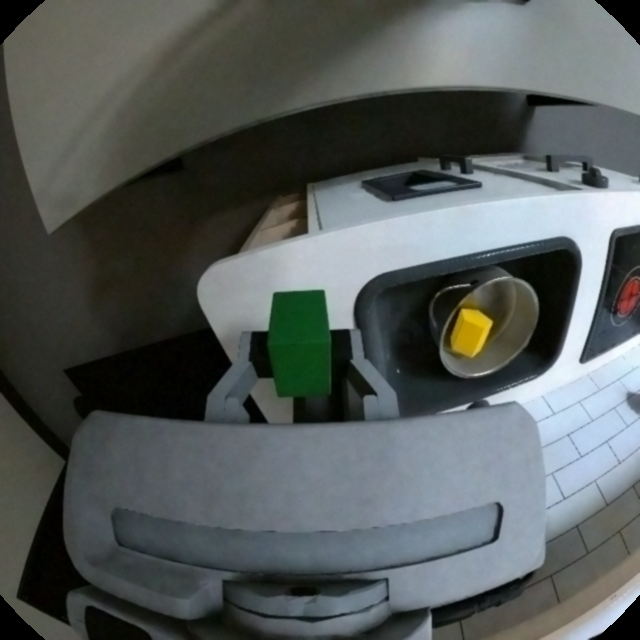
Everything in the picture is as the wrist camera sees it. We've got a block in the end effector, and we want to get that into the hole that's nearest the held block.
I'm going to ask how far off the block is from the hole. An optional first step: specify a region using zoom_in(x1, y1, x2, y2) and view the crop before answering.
zoom_in(170, 240, 360, 430)
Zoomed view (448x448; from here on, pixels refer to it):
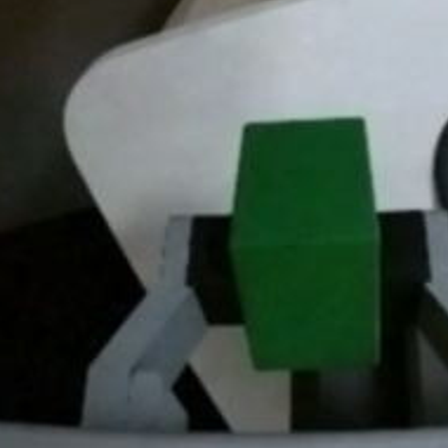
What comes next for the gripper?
Swing the block's tail end 7 degrees right and 13 degrees to the near side, pivoting on its leading end. Move the block 15.8 mm right and 4.1 mm to the far side. Then push it straight in.
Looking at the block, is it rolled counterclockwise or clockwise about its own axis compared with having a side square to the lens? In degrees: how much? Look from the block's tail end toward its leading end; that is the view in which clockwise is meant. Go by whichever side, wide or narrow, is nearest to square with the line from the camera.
3 degrees clockwise
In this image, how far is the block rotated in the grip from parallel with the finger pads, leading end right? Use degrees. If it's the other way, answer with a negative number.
1
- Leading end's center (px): (314, 303)
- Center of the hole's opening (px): (370, 363)
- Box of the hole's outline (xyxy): [319, 300, 425, 431]
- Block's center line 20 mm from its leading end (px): (308, 238)
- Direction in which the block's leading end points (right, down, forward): [0.02, 0.78, 0.63]
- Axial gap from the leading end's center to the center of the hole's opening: 38.2 mm
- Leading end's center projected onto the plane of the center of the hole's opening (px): (311, 368)
